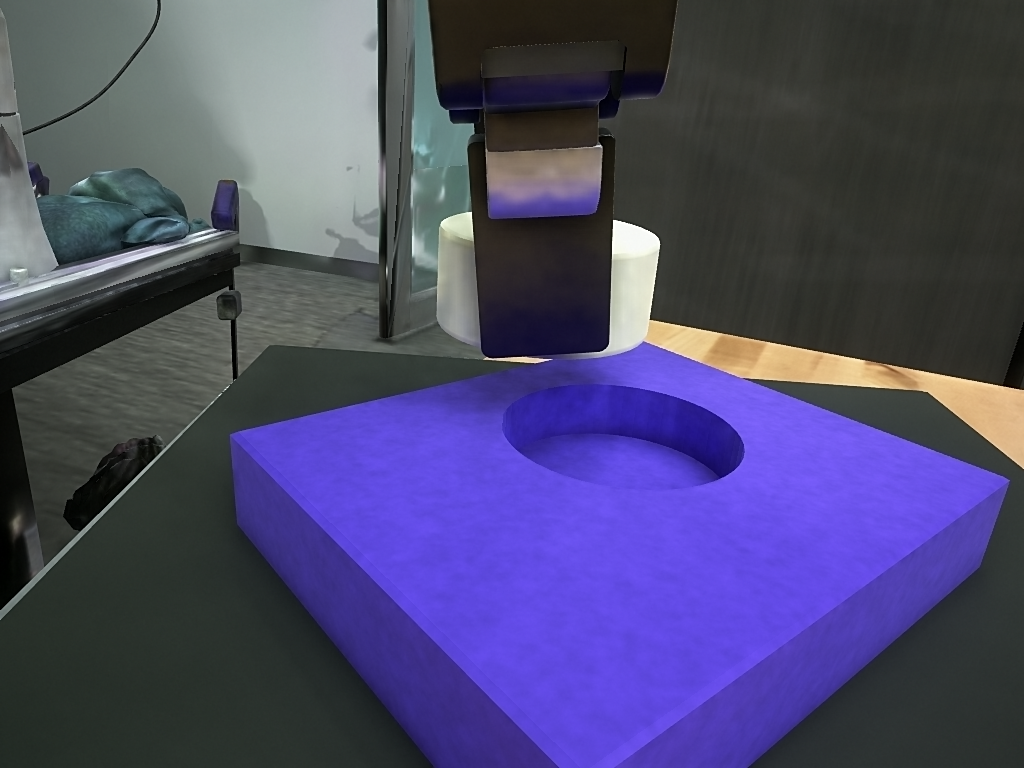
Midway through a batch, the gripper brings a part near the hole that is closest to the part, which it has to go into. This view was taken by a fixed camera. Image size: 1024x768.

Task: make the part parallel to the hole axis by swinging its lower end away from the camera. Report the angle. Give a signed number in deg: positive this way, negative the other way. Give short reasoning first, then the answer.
If it were straight, the part would be seen about 73° from end-on
It's seen about 72° from end-on
Its upper end leans 73 - 72 = 1° toward the camera, so its lower end points away from the camera
Answer: -1
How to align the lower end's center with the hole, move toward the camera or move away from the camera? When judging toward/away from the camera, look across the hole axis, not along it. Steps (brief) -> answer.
Lower end at (541, 324), hole at (621, 429)
Gap along the axis ≈ 14.0 mm
Pushed straight in, it lands at (536, 386)
Its miss has a component of 33.6 px away from the camera
Scale that way ≈ 1.92 px/mm
Offset = 33.6 / 1.92 = 17.5 mm
Answer: toward
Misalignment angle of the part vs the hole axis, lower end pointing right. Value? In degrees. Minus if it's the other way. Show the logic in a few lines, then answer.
Lower end at (541, 324)
10 mm back along its center line: (545, 277)
If it were straight, that would be at (545, 277)
The difference has a component of 0.2 px right
At about 4.9 px/mm, that's 0.2 / 4.9 = 0.0 mm
Its upper end leans asin(0.0 / 10) = 0° that way
Answer: 0
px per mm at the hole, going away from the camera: 2.2
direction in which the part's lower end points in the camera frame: [-0.07, 0.92, 0.38]
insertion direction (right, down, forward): [-0.06, 0.93, 0.37]
